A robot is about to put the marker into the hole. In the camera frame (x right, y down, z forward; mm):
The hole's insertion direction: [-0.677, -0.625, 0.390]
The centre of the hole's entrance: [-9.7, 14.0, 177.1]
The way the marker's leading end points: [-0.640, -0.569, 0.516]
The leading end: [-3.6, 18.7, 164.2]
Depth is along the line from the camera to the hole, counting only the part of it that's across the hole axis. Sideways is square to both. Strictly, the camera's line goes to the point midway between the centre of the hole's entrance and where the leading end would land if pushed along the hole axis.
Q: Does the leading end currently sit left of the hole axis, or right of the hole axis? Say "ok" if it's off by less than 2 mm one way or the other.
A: ok
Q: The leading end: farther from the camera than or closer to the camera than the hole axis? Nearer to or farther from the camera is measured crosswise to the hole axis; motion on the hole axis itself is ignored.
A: closer
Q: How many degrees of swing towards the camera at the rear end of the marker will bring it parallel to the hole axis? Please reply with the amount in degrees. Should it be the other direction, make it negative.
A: -8
